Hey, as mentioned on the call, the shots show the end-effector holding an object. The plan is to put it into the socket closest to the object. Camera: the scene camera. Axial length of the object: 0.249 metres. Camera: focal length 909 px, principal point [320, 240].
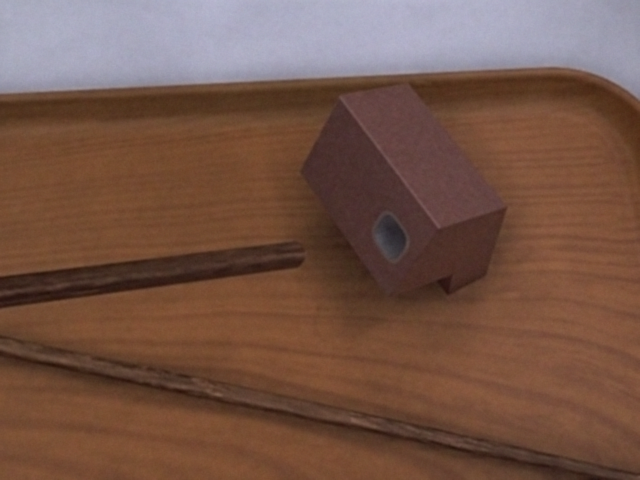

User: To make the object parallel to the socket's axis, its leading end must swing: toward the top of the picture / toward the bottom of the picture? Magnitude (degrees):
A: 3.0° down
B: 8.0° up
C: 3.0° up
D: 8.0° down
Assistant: B
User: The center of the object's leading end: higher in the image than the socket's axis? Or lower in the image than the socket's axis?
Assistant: higher
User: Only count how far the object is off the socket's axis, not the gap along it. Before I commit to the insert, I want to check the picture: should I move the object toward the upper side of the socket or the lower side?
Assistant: Move it toward the lower side in the picture.
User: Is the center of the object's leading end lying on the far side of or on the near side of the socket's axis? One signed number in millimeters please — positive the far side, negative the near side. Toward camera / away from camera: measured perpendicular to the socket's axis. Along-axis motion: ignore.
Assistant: -5.2
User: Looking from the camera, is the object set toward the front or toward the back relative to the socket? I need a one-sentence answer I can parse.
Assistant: It is set toward the front.
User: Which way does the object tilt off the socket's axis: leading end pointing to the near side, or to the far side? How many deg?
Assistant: near side, 1.5°
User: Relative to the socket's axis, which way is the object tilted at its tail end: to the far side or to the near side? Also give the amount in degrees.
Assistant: far side, 1.5°
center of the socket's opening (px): [390, 237]
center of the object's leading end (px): [299, 254]
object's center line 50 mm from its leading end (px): [111, 278]
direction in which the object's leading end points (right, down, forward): [0.82, -0.10, 0.57]
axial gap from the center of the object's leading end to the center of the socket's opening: 35.1 mm
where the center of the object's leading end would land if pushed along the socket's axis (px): [399, 223]
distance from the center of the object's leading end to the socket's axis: 5.9 mm
